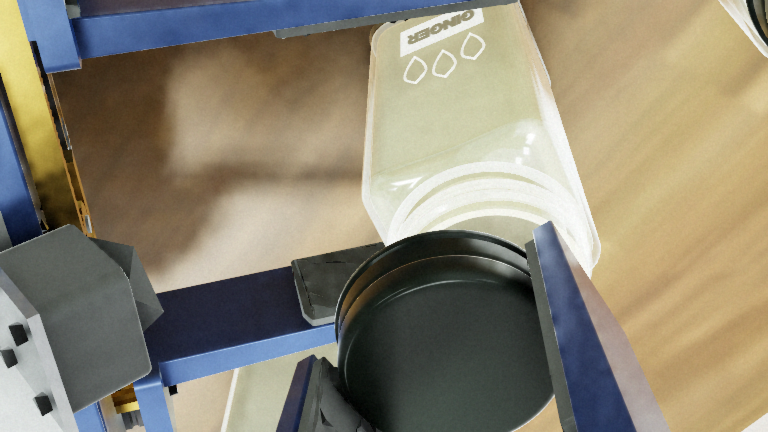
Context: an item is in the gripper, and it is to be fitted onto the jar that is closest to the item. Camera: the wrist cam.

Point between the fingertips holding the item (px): (458,351)
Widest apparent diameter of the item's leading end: 225 px
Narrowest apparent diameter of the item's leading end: 175 px
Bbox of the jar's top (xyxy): [395, 208, 589, 359]
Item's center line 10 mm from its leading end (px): (452,358)
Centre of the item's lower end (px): (447,322)
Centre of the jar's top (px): (491,288)
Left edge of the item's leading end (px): (336,335)
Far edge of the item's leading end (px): (457,403)
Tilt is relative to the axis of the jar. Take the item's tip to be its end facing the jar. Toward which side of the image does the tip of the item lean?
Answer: Left
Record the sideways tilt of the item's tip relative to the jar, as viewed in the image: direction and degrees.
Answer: Left, 2.4°
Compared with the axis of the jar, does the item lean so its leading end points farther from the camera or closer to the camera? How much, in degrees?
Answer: Farther, 1.5 deg
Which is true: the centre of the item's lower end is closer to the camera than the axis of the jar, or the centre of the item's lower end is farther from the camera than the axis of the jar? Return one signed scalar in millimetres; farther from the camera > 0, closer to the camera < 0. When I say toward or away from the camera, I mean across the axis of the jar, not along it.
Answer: +4.7
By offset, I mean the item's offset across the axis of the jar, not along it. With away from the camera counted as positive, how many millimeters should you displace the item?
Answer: -4.7 mm
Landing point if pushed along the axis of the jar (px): (446,312)
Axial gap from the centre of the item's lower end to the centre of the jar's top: 2.8 mm
